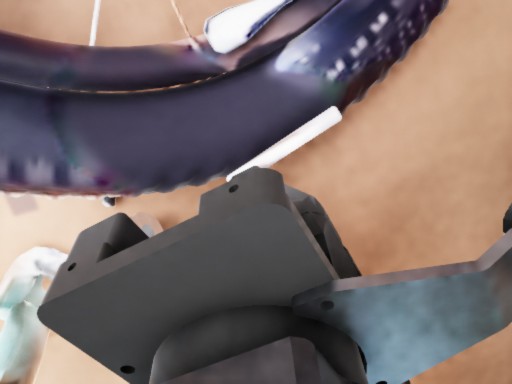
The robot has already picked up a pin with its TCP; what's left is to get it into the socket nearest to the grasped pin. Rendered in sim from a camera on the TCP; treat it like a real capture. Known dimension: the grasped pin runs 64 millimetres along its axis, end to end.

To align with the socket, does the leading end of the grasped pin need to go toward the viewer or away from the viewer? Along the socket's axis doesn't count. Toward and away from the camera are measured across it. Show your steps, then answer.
Leading end at [229, 182], socket at [148, 231]
Gap along the axis ≈ 65.7 mm
Pushed straight in, it lands at [144, 233]
Its miss has a component of 3.6 px toward the viewer
Scale that way ≈ 1.2 px/mm
Offset = 3.6 / 1.2 = 3.0 mm
Final answer: away
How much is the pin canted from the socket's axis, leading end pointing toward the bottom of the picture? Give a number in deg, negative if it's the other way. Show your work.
Leading end at [229, 182]
50 mm back along its center line: [312, 128]
If it were straight, that would be at [313, 132]
The difference has a component of 3.8 px toward the top of the picture
At about 2.19 px/mm, that's 3.8 / 2.19 = 1.7 mm
Its rear end leans asin(1.7 / 50) = 2° that way, so its leading end points toward the bottom of the picture
Final answer: +2
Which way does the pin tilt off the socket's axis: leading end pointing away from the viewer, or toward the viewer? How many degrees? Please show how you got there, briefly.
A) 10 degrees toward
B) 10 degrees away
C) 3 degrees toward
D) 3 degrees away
If it were straight, the pin would be seen about 62° from end-on
It's seen about 65° from end-on
Its rear end leans 65 - 62 = 3° away from the viewer, so its leading end points toward the viewer
Final answer: C
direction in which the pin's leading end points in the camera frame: [-0.79, 0.49, 0.38]
